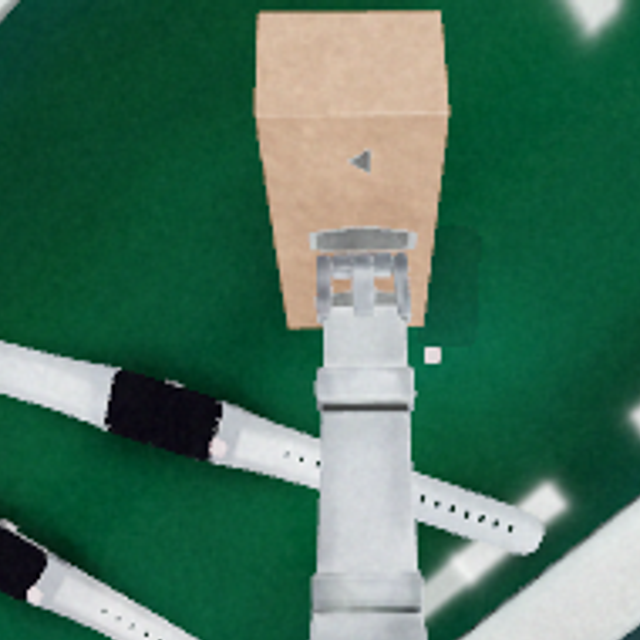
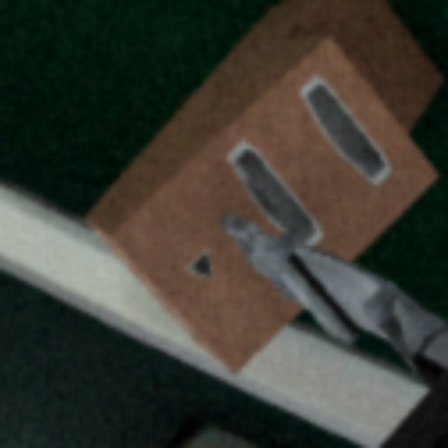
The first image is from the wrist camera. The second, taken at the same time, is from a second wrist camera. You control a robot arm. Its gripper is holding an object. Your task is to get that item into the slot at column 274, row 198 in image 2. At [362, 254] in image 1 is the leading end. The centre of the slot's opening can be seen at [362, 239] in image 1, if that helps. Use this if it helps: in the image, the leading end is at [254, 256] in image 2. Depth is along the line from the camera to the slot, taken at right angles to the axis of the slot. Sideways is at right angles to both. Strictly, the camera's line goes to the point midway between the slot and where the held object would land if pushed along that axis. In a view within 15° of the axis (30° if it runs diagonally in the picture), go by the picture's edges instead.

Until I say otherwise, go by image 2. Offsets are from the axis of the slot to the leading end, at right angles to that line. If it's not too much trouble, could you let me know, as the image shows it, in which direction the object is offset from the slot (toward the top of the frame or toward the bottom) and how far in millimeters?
Toward the bottom of the frame, 12.3 mm

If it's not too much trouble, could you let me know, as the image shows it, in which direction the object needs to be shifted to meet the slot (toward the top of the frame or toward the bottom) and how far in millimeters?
Toward the top of the frame, 12.3 mm

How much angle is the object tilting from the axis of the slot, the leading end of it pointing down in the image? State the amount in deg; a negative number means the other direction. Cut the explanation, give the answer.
-1

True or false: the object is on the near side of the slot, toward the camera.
True

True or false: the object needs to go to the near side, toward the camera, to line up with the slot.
False

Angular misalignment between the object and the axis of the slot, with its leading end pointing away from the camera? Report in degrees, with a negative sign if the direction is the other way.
-1
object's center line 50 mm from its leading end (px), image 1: [360, 449]
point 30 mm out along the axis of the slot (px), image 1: [365, 337]
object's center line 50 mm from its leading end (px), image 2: [352, 306]
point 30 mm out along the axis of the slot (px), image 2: [322, 212]
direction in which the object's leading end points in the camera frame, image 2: [-0.46, -0.07, 0.88]
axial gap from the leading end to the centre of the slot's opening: 18.9 mm
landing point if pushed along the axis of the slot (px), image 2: [228, 244]
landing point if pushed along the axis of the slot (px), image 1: [360, 190]

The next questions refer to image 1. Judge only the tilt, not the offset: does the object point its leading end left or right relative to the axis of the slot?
right

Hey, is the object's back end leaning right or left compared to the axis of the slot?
left
